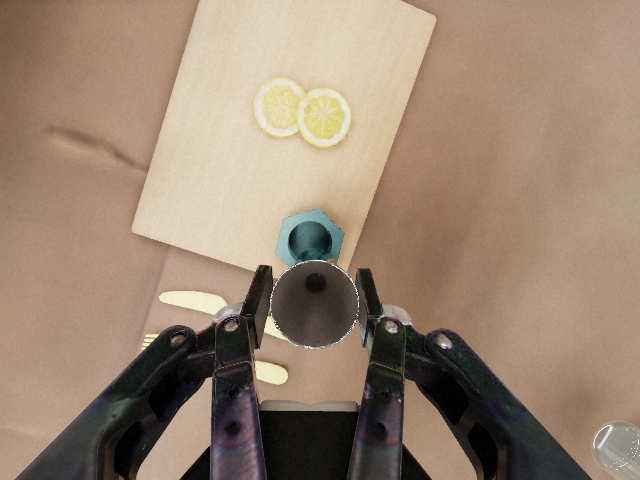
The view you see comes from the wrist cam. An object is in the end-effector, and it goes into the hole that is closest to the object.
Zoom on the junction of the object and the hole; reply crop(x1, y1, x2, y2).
crop(220, 200, 390, 370)
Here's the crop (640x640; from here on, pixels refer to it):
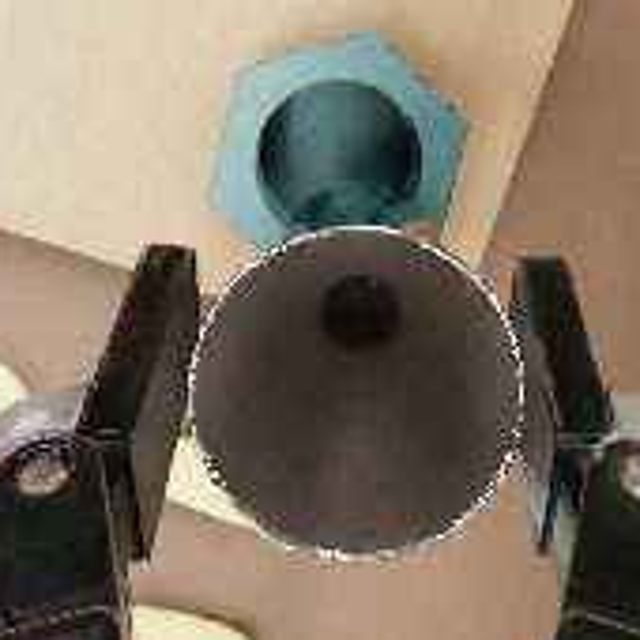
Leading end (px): [360, 265]
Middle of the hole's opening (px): [339, 163]
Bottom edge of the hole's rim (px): [339, 246]
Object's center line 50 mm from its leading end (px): [359, 302]
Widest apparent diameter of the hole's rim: 169 px
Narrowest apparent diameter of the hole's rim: 166 px
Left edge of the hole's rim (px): [254, 163]
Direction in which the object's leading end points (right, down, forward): [-0.01, -0.03, 1.00]
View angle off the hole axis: 6.0°
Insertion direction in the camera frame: [-0.07, -0.09, 0.99]
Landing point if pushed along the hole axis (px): [359, 260]
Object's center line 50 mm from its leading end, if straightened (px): [373, 314]
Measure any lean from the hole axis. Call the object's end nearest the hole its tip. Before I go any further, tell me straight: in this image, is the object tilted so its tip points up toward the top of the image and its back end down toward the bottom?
No
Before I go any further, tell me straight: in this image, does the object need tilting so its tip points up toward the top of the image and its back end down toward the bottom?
Yes
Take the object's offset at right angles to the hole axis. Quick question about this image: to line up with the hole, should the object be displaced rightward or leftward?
It should be displaced leftward.
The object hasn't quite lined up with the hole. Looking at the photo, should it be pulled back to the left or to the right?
It should be pulled back to the left.
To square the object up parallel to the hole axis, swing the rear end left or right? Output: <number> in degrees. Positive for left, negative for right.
-3.4
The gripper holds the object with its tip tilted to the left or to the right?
The tip is tilted to the right.
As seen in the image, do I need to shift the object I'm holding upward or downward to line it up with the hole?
upward
